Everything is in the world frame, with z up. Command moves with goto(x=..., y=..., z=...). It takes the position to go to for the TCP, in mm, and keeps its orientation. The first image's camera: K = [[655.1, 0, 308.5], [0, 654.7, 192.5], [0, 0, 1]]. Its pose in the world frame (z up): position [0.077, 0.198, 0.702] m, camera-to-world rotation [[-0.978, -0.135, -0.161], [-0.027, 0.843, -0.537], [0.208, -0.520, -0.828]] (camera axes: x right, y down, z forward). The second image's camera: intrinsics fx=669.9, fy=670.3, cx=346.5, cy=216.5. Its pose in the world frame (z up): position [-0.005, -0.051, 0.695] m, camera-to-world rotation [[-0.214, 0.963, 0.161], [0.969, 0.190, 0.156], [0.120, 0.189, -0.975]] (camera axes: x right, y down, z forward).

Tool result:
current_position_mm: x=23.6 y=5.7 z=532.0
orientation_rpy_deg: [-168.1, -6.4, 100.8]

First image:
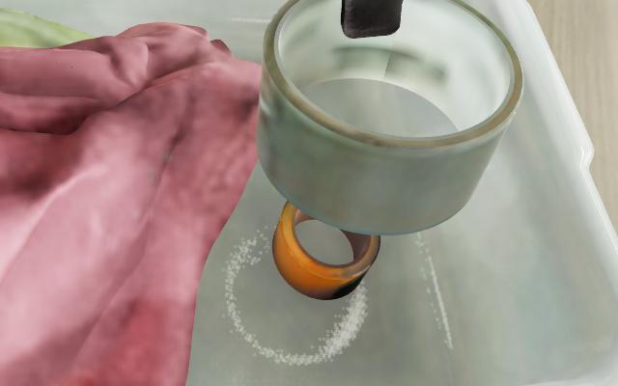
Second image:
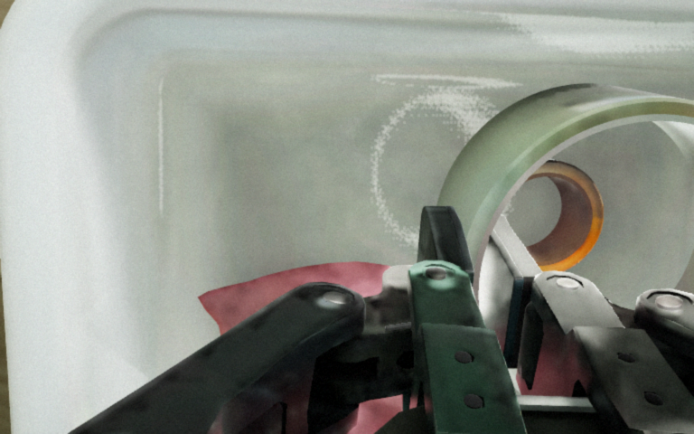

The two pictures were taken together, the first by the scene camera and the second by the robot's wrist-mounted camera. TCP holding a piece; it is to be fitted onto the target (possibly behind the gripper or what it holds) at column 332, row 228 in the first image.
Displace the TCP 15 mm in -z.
goto(x=23.6, y=5.7, z=517.0)
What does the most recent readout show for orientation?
[-168.1, -6.4, 100.8]
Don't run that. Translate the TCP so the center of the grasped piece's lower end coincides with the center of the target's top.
goto(x=26.8, y=17.5, z=485.7)
